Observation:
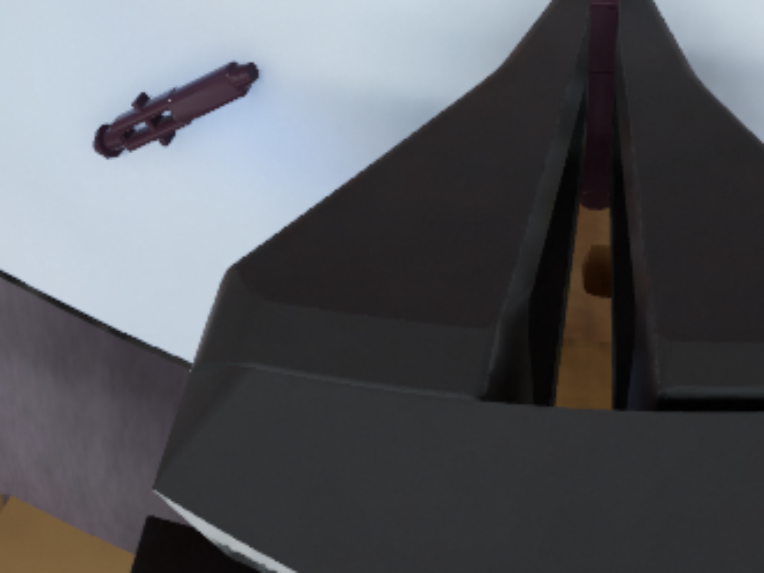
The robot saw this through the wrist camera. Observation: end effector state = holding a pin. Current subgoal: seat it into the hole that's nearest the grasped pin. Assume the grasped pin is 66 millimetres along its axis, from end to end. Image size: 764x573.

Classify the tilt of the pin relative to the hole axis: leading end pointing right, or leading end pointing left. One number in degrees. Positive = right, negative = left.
6
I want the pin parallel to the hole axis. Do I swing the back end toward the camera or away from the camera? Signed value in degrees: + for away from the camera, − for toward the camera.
1
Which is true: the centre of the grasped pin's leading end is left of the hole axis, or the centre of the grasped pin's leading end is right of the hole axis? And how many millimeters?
Left, 4.7 mm
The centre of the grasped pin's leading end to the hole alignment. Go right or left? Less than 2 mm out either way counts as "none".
Right
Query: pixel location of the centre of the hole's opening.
(613, 271)
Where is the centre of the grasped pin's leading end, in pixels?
(596, 200)
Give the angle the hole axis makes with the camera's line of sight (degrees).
47°
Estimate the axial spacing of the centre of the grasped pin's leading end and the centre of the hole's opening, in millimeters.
14.9 mm
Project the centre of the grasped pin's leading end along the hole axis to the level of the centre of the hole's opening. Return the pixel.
(584, 268)
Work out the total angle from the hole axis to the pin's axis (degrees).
6°
